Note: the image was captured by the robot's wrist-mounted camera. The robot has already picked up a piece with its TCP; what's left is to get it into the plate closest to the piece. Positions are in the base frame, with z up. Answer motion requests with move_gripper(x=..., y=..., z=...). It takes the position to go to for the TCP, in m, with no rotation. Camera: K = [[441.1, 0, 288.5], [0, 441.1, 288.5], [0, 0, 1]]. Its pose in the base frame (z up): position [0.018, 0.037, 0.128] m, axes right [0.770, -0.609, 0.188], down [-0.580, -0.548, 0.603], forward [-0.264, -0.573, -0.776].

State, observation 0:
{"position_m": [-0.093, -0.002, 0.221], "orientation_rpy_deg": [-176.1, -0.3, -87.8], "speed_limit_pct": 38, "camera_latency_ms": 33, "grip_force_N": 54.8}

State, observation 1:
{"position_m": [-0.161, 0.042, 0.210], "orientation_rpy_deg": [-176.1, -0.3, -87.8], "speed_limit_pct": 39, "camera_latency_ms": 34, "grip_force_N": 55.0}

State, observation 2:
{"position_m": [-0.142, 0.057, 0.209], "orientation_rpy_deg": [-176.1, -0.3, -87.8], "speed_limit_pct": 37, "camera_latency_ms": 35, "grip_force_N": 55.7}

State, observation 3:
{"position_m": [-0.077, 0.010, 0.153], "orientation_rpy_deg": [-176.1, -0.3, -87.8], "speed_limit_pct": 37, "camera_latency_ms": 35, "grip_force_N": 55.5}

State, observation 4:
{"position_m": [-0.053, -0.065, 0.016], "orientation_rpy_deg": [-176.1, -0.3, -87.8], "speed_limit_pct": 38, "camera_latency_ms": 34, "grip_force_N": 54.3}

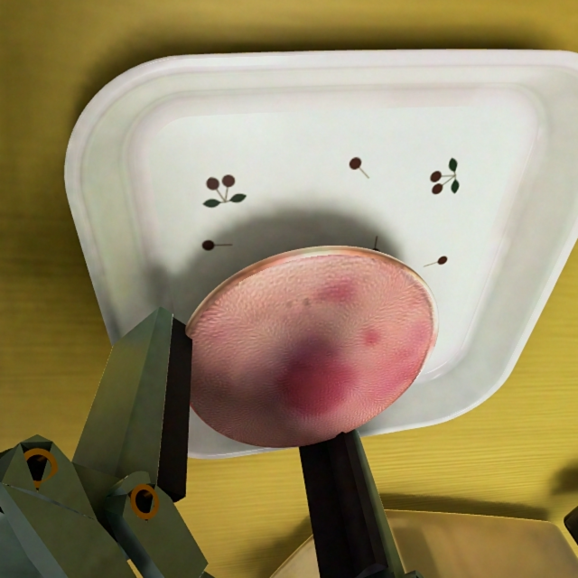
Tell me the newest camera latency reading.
34 ms

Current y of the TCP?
-0.065
